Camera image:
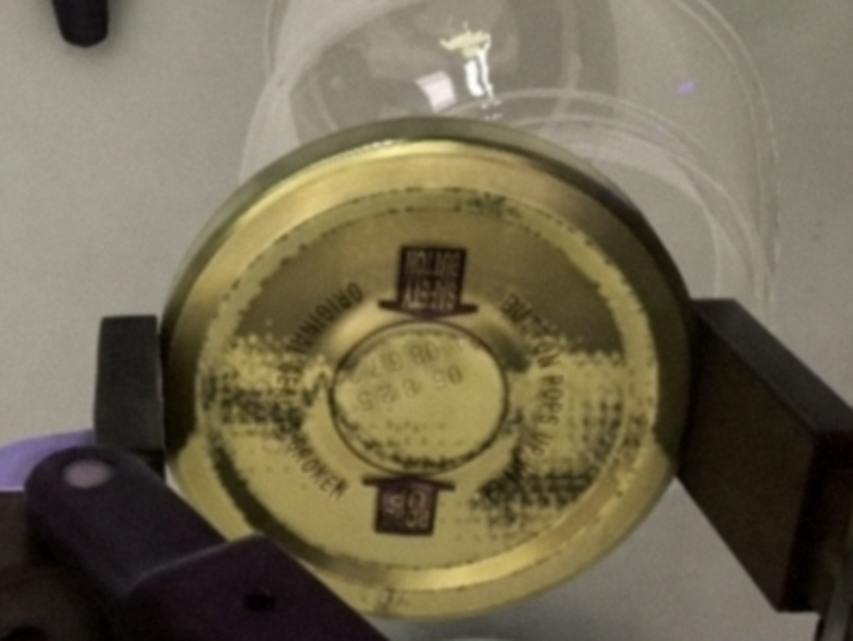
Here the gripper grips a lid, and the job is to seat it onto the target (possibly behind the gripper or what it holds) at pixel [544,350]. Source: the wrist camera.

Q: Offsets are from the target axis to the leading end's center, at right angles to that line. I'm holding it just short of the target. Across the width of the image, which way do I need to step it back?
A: To the right.

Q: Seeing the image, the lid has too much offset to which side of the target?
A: The left
